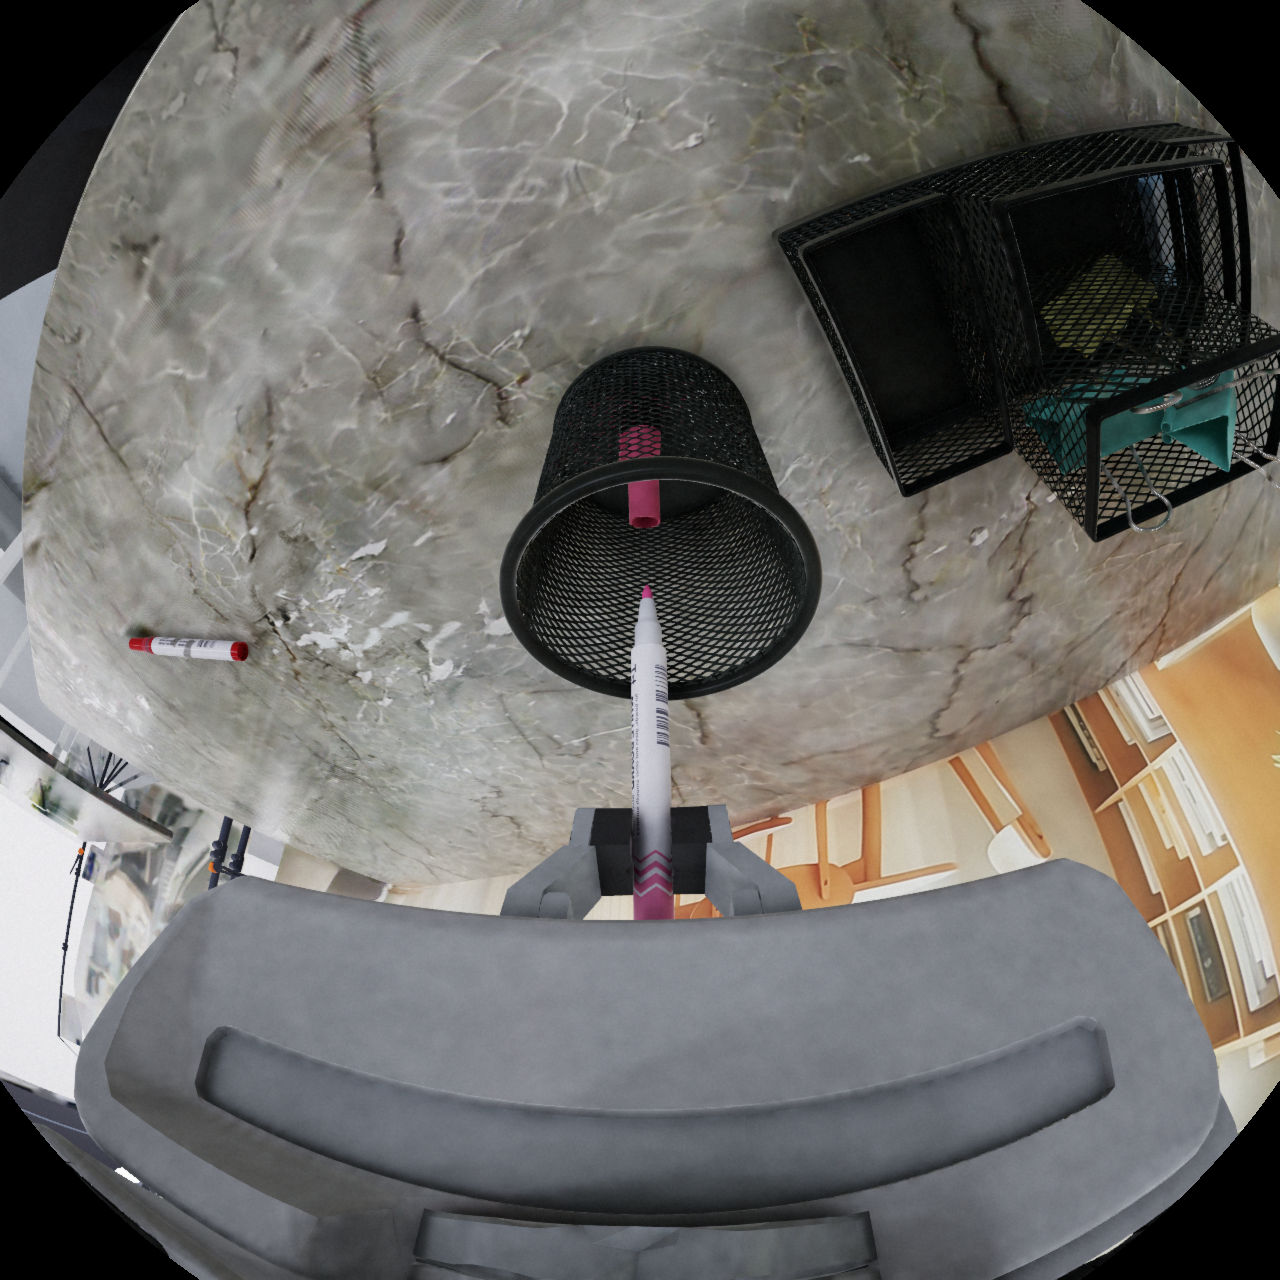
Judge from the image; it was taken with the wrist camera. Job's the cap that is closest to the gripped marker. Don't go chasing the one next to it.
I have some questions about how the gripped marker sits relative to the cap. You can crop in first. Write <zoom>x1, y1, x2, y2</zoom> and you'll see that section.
<zoom>530, 460, 750, 680</zoom>
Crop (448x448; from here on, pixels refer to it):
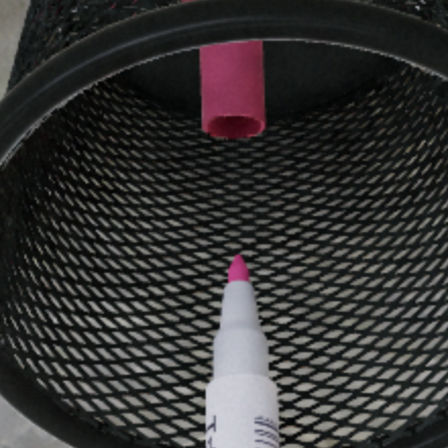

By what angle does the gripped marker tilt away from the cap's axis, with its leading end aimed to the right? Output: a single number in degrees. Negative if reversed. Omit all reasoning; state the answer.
0.3

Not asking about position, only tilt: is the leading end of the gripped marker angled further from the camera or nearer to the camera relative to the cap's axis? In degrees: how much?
Further, 17.1°

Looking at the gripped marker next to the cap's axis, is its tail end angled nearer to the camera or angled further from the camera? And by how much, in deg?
Nearer, 17.1°

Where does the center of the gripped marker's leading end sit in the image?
(238, 255)

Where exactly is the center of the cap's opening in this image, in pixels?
(234, 126)

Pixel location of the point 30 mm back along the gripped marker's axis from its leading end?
(242, 424)

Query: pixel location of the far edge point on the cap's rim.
(234, 137)

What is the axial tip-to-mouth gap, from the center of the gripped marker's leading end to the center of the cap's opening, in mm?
23.3 mm

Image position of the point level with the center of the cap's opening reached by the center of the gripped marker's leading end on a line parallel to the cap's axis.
(233, 123)

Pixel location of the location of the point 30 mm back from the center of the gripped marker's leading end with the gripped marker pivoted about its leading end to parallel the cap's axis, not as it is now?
(243, 440)
